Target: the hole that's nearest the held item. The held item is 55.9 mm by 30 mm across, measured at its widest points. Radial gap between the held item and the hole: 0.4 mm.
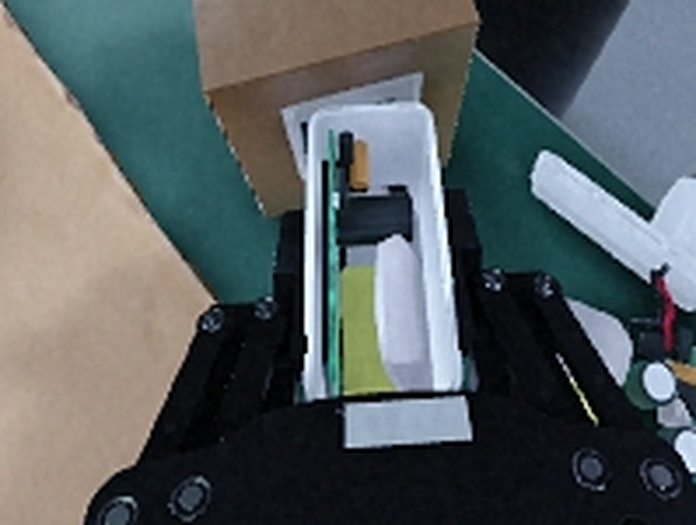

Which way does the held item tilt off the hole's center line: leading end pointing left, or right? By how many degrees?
right, 10.3°
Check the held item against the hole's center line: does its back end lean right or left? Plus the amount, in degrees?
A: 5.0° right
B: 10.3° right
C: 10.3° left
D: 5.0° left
C
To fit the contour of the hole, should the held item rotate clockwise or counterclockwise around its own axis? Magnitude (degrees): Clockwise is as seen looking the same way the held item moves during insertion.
counterclockwise, 1.9°
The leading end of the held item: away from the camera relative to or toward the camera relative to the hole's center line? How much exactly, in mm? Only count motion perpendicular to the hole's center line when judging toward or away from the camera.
Can't tell exactly from this view: probably between 5 mm toward and 8 mm away. A closer look or another angle would help.
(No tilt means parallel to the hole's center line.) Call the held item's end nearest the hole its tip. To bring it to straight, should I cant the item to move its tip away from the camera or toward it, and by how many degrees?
Tip toward the camera, 11.5°
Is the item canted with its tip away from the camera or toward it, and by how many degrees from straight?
Tip away from the camera, 11.5°
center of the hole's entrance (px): (356, 131)
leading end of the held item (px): (370, 159)
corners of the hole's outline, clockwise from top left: (290, 111), (414, 78), (408, 147), (308, 175)
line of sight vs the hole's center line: 73.4°
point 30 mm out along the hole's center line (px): (384, 254)
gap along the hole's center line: 8 mm
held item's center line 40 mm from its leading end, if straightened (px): (412, 337)
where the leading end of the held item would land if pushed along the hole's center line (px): (363, 129)
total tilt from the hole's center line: 15.4°
